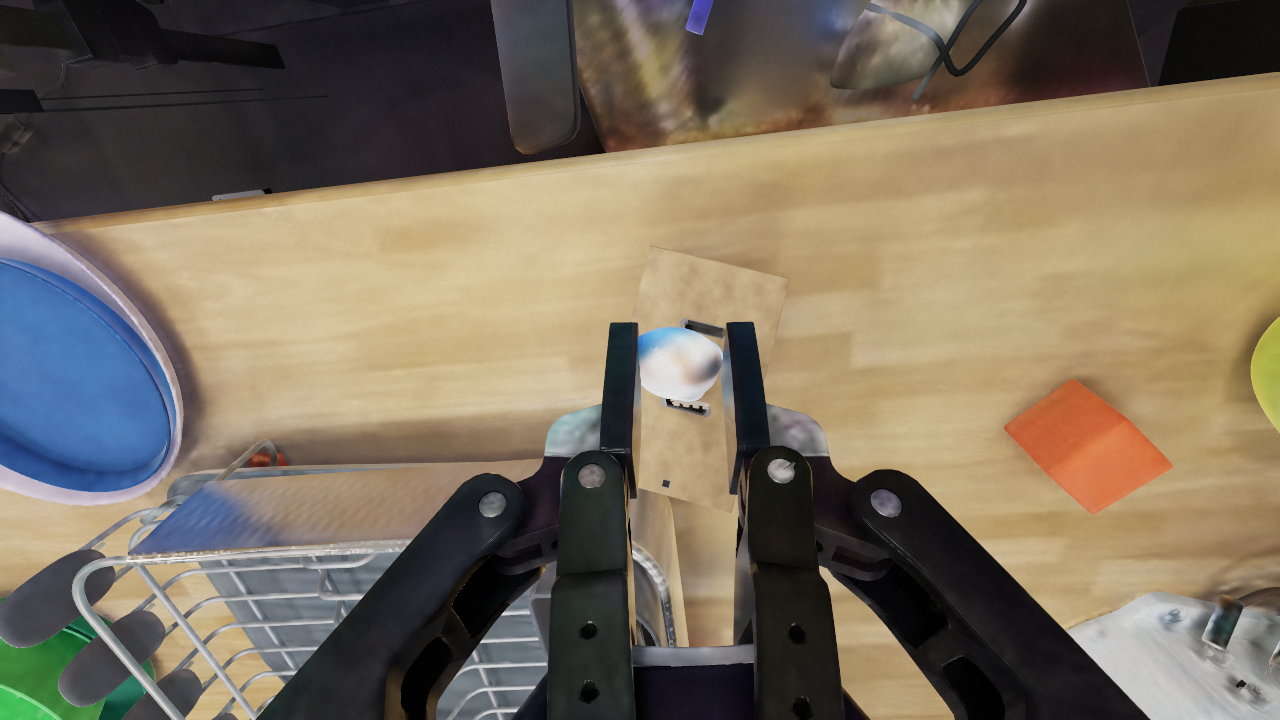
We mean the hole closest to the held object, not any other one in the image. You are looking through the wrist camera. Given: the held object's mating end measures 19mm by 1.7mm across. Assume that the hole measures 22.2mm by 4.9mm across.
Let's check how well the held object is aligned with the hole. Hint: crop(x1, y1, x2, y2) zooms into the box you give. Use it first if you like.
crop(650, 370, 750, 470)
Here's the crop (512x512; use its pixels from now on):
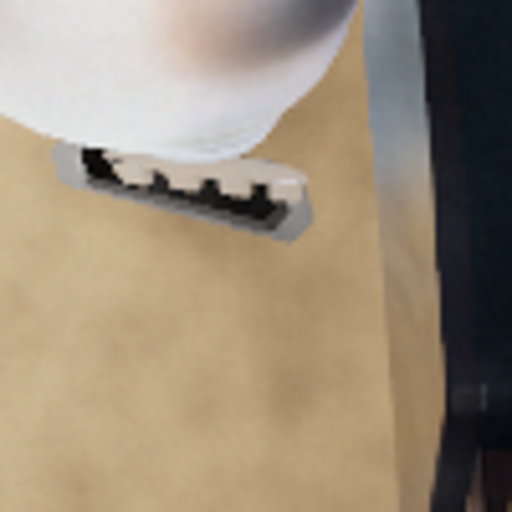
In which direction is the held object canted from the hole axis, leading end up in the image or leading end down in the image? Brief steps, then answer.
Leading end at (211, 185)
50 mm back along its center line: (192, 125)
If it were straight, that would be at (225, 213)
The difference has a component of 87.7 px up in the image
At about 12.64 px/mm, that's 87.7 / 12.64 = 6.9 mm
Its back end leans asin(6.9 / 50) = 8° that way, so its leading end points down in the image
Answer: down
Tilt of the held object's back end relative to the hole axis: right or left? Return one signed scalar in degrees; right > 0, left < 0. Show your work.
Leading end at (211, 185)
50 mm back along its center line: (192, 125)
If it were straight, that would be at (225, 213)
The difference has a component of 32.5 px left
At about 12.66 px/mm, that's 32.5 / 12.66 = 2.6 mm
Its back end leans asin(2.6 / 50) = 3° that way, so its leading end points right
Answer: -3
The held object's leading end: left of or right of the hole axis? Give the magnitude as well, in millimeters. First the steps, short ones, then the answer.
Leading end at (211, 185), hole at (182, 184)
Gap along the axis ≈ 8.7 mm
Pushed straight in, it lands at (209, 181)
Its miss has a component of 26.7 px right
Scale that way ≈ 10.01 px/mm
Offset = 26.7 / 10.01 = 2.7 mm
Answer: right, 2.7 mm
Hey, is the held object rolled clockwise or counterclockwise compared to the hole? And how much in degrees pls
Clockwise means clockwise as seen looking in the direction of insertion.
counterclockwise, 8 deg
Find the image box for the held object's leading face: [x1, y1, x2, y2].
[121, 166, 301, 203]
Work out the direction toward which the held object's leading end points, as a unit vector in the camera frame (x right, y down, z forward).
[0.12, 0.18, 0.98]
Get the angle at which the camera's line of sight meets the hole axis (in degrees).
3 deg
